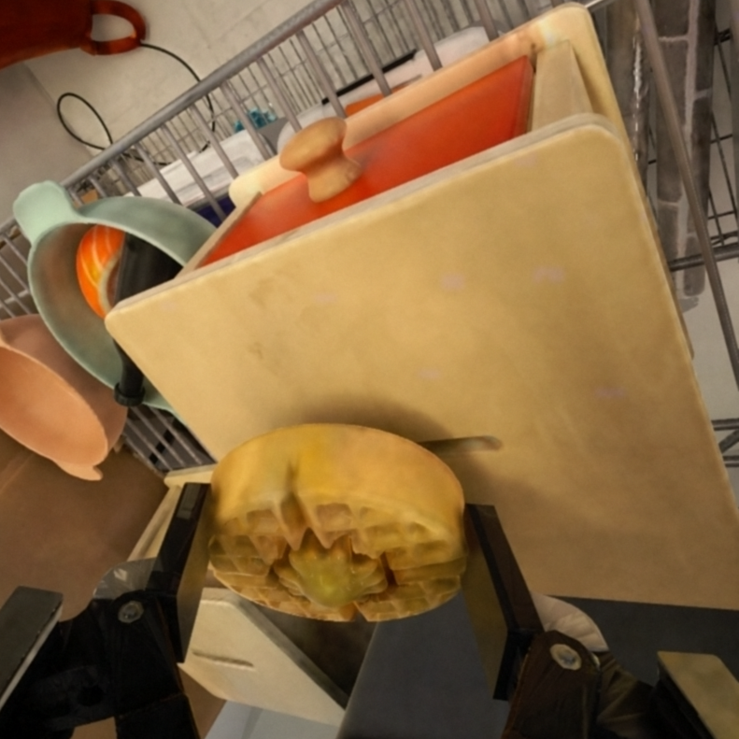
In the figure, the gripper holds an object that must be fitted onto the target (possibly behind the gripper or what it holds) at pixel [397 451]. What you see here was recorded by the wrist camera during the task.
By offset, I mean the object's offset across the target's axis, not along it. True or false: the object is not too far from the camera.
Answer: False

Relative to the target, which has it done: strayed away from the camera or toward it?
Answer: away

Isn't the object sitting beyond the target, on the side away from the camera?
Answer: Yes

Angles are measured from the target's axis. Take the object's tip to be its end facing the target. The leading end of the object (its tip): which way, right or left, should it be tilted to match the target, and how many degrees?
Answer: Right, 15°

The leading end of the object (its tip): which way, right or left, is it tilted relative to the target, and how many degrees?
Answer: Left, 15°

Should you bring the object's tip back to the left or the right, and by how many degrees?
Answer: The right, 15°

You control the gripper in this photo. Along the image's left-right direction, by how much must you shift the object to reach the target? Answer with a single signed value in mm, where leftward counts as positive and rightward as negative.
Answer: -14.5 mm

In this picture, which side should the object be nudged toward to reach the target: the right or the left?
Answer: It should be nudged toward the right.
